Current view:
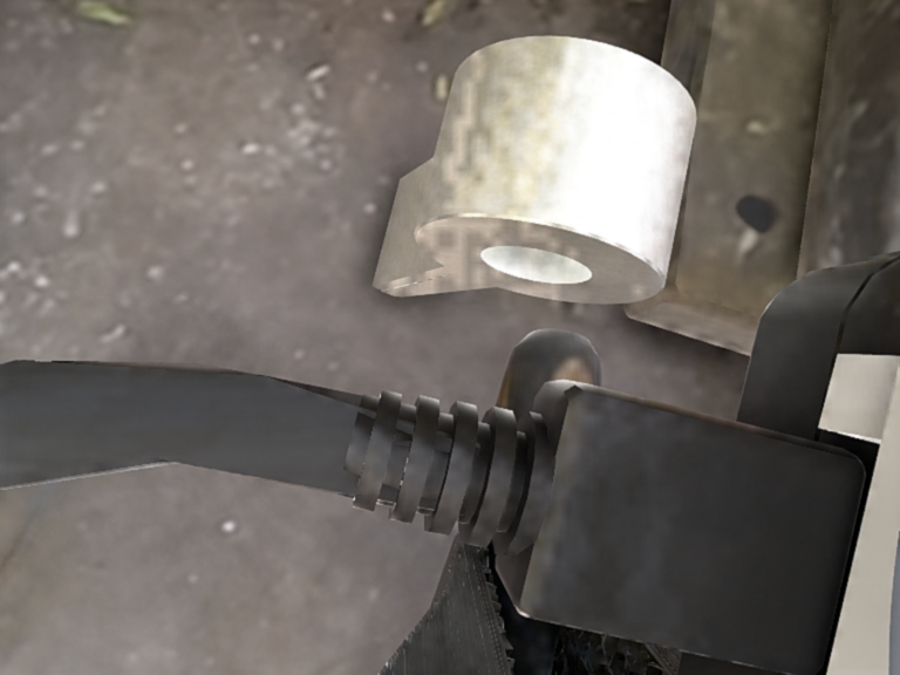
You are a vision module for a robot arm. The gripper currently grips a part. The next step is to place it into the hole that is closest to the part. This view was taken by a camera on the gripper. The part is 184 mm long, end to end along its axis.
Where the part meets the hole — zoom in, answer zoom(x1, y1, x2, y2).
zoom(280, 135, 820, 675)
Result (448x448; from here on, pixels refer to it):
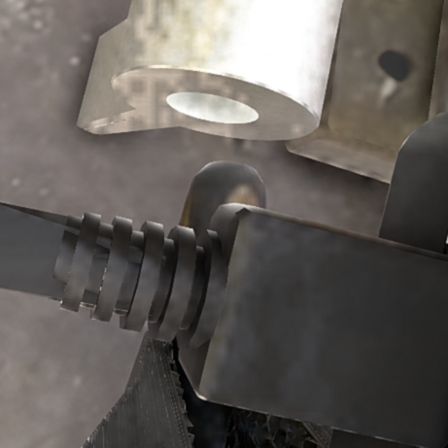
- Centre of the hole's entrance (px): (211, 109)
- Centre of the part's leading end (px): (231, 168)
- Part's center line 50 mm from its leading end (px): (202, 349)
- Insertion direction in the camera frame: [0.23, -0.96, 0.16]
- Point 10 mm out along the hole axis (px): (204, 142)
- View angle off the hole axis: 74 degrees
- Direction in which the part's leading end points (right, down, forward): [0.21, -0.90, 0.39]
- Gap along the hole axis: 14.9 mm
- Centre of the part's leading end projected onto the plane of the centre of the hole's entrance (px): (242, 118)
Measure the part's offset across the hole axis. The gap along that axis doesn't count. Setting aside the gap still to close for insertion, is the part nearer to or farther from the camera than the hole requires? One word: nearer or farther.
farther
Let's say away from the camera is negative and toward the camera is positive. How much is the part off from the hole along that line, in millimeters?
-3.5 mm
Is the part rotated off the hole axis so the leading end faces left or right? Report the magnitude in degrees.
Left, 2 degrees
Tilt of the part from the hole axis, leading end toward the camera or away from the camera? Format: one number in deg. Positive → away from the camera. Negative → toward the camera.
14
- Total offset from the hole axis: 9.7 mm
